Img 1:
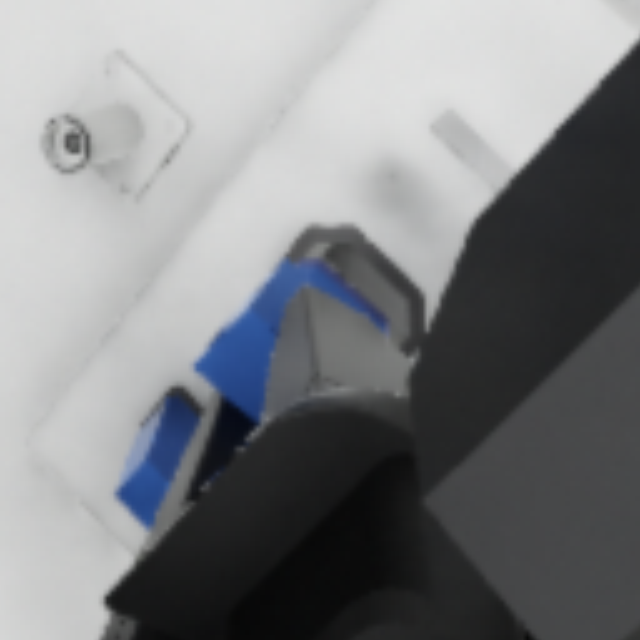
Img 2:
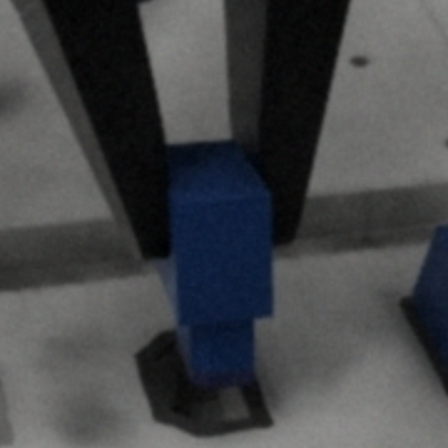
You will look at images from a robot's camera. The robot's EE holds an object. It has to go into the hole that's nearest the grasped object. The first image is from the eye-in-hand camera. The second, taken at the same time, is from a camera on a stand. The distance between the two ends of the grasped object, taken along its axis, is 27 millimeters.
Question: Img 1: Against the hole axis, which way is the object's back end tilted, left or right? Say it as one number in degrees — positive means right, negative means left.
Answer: 9
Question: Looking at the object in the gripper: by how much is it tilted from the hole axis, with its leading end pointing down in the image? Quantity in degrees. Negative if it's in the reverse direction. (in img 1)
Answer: -8
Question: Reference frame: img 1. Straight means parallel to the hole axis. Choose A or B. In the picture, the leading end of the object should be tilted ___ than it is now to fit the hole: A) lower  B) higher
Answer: A
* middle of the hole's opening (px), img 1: [356, 295]
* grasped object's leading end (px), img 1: [337, 307]
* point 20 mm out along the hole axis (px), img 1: [296, 334]
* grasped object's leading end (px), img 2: [213, 359]
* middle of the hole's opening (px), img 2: [199, 379]
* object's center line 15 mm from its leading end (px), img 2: [210, 255]
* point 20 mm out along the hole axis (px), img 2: [200, 256]
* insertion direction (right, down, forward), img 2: [-0.09, 0.79, 0.60]
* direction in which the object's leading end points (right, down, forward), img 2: [-0.03, 0.90, 0.44]
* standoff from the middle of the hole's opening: 3.5 mm
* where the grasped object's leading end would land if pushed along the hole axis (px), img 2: [213, 380]
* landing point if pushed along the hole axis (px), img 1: [346, 301]
